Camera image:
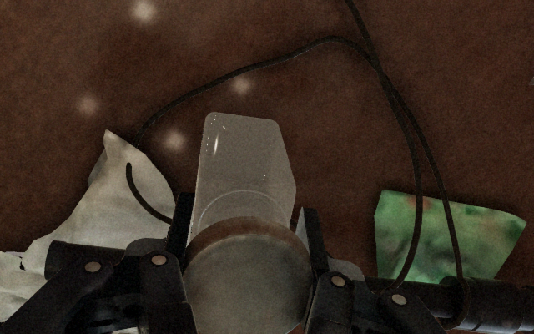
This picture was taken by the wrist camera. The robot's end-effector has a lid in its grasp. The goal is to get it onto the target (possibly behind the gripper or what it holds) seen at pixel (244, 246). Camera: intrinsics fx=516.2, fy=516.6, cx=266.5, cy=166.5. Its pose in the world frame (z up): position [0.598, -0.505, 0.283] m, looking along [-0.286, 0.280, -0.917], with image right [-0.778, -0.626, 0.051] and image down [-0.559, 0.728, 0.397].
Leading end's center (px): (245, 274)
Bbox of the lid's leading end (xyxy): [178, 215, 311, 327]
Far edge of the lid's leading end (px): (246, 327)
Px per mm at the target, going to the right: 2.5
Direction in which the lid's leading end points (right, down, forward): [-0.06, -0.40, 0.91]
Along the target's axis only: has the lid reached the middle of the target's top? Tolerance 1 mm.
No
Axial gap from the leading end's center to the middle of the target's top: 30 mm
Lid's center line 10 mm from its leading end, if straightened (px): (245, 292)
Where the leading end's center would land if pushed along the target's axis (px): (244, 229)
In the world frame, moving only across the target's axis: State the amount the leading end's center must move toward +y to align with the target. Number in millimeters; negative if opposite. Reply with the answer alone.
6
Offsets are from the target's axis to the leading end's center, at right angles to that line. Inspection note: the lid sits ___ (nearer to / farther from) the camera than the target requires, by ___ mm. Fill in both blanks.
Nearer to, 8 mm
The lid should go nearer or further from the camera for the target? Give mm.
Further, 8 mm.
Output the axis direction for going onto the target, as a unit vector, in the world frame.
[0.00, 0.00, -1.00]
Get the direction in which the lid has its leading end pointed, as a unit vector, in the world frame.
[0.01, 0.00, -1.00]
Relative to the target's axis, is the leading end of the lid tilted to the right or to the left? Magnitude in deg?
0°
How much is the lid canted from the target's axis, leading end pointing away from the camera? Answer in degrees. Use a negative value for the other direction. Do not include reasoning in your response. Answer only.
0
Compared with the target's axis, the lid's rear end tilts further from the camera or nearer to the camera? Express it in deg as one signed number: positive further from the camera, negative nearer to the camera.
0
